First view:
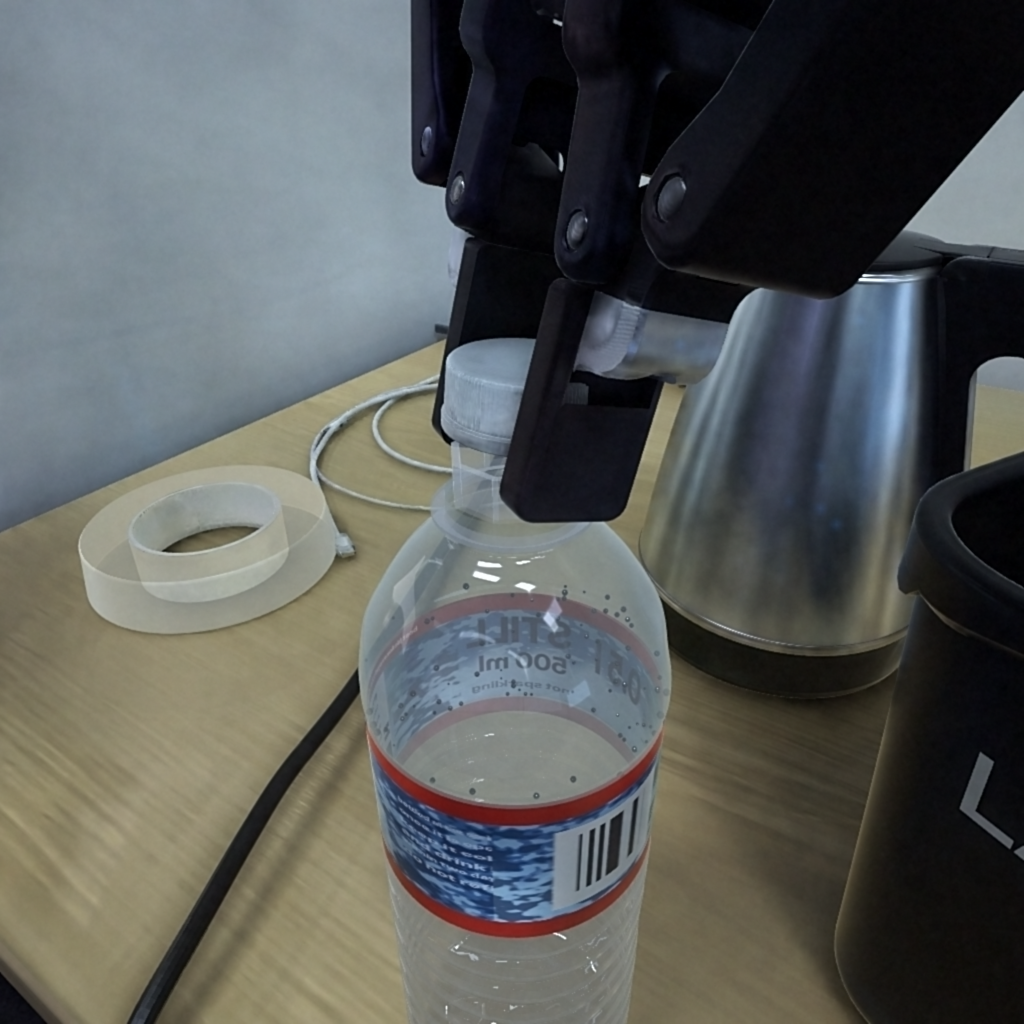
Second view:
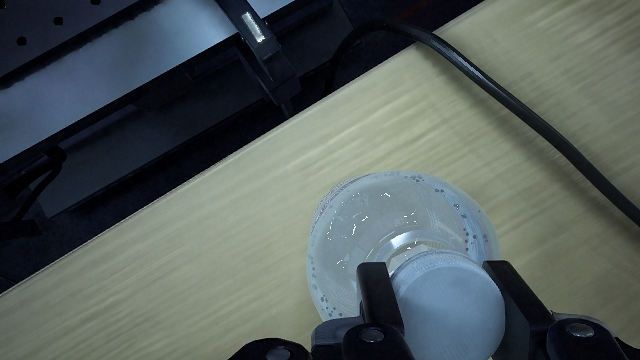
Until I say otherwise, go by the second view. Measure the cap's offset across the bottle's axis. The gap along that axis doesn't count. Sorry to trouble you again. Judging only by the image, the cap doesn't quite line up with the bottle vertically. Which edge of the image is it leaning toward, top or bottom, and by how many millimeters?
Bottom, 3 mm
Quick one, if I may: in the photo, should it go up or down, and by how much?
Up, 3 mm
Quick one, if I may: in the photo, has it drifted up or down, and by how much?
Down, 3 mm
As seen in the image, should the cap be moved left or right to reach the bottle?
Left
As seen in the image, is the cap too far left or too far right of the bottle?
Too far right
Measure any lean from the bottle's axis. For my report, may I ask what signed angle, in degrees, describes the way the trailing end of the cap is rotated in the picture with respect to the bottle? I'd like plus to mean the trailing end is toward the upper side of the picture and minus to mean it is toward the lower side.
-4°
